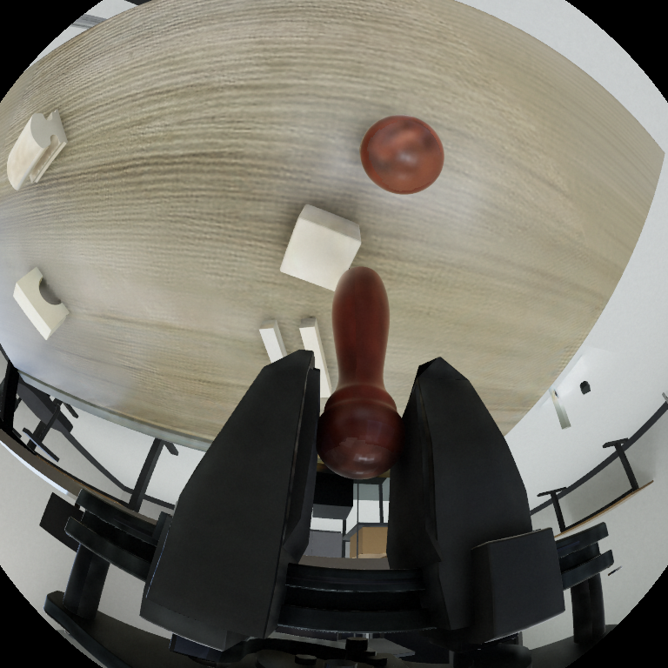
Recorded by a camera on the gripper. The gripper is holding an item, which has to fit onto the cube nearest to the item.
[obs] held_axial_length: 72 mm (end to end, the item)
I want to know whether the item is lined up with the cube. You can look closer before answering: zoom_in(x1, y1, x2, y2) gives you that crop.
zoom_in(150, 160, 420, 430)
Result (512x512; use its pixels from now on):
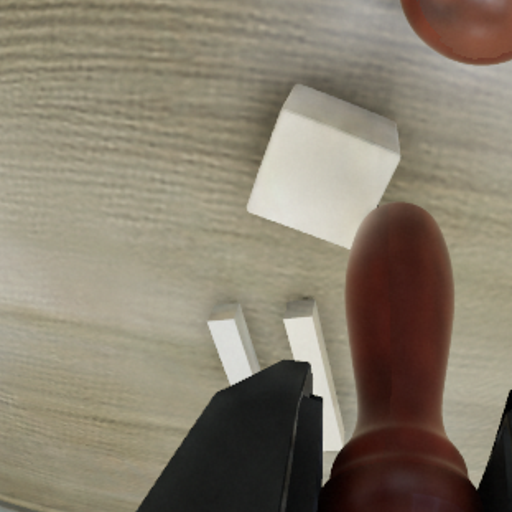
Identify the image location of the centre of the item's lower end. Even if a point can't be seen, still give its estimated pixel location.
(399, 239)
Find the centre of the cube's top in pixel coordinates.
(320, 184)
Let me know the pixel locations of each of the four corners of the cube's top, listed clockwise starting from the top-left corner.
(281, 108), (402, 156), (354, 253), (244, 212)
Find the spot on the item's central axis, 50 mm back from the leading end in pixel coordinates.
(399, 429)
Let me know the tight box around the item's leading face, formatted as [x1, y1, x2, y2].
[356, 199, 441, 275]
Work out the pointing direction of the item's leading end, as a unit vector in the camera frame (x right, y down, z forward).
[0.07, -0.60, 0.80]
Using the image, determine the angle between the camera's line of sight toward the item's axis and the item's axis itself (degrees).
27°
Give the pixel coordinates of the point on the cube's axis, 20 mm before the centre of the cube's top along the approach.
(310, 222)
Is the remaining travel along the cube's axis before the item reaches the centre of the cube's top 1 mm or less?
No
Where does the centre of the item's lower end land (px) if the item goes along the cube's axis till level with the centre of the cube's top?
(395, 190)
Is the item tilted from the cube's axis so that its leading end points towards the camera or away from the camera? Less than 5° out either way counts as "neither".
neither
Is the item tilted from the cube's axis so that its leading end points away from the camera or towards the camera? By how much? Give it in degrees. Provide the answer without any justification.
Away, 1°
